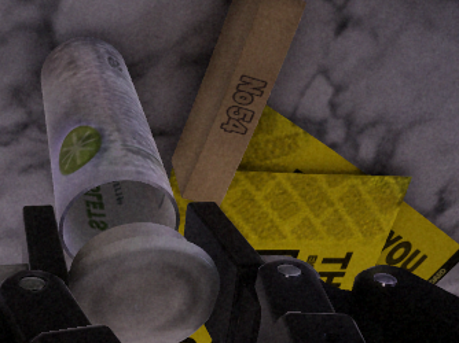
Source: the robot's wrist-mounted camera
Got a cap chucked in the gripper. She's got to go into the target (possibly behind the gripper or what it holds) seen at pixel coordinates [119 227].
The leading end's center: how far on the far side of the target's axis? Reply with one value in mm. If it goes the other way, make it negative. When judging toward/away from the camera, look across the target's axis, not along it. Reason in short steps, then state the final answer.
Leading end at [131, 269], target at [119, 227]
Gap along the axis ≈ 19.1 mm
Pushed straight in, it lands at [120, 216]
Its miss has a component of 10.8 px closer to the camera
Scale that way ≈ 3.23 px/mm
Offset = 10.8 / 3.23 = 3.3 mm
Answer: -3.3

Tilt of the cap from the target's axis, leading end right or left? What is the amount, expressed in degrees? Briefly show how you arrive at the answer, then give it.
Leading end at [131, 269]
10 mm back along its center line: [139, 303]
If it were straight, that would be at [138, 301]
The difference has a component of 0.5 px right
At about 4.81 px/mm, that's 0.5 / 4.81 = 0.1 mm
Its back end leans asin(0.1 / 10) = 1° that way, so its leading end points left
Answer: left, 1 degree

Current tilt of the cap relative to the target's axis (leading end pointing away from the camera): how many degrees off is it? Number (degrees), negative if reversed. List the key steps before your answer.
Leading end at [131, 269]
10 mm back along its center line: [139, 303]
If it were straight, that would be at [138, 301]
The difference has a component of 2.3 px farther from the camera
At about 3.34 px/mm, that's 2.3 / 3.34 = 0.7 mm
Its back end leans asin(0.7 / 10) = 4° that way, so its leading end points closer to the camera
Answer: -4
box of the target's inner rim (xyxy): [62, 179, 175, 270]
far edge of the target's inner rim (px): [128, 268]
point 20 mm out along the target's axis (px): [131, 283]
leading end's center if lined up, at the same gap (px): [131, 280]
